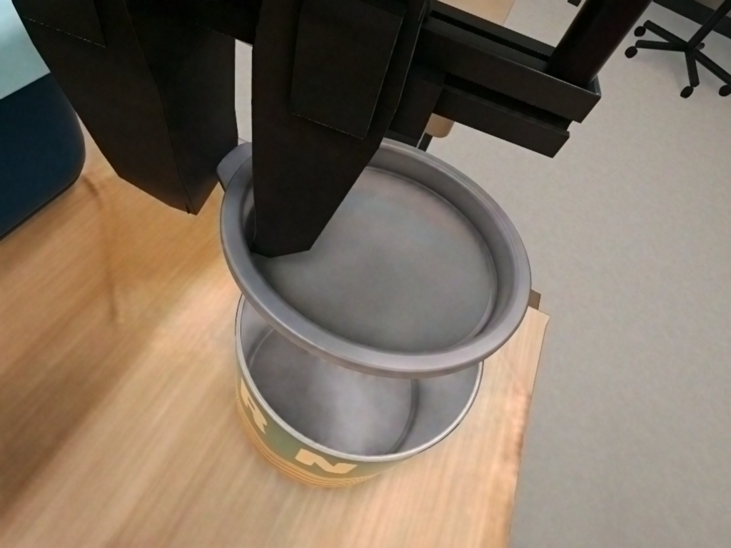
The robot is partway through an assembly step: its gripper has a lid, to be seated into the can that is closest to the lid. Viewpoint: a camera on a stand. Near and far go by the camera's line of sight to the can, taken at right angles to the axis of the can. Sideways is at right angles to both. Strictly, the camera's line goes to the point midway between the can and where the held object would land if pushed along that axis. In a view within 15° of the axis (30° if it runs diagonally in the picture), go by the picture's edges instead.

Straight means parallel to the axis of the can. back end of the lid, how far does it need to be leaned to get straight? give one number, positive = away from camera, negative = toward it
-6°
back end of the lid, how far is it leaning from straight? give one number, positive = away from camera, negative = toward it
+6°
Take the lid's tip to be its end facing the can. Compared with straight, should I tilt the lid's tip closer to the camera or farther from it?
Farther from the camera.
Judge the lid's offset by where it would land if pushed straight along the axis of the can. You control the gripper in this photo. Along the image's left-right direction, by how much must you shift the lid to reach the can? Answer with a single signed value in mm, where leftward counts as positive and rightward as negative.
-6 mm
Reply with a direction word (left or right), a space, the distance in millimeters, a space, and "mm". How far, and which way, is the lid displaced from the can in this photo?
left 6 mm
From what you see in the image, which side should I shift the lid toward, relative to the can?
The right
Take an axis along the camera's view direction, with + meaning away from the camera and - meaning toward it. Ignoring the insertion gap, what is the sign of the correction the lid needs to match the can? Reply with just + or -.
-
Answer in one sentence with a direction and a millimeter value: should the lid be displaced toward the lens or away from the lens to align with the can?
It should be displaced 7 mm toward the lens.
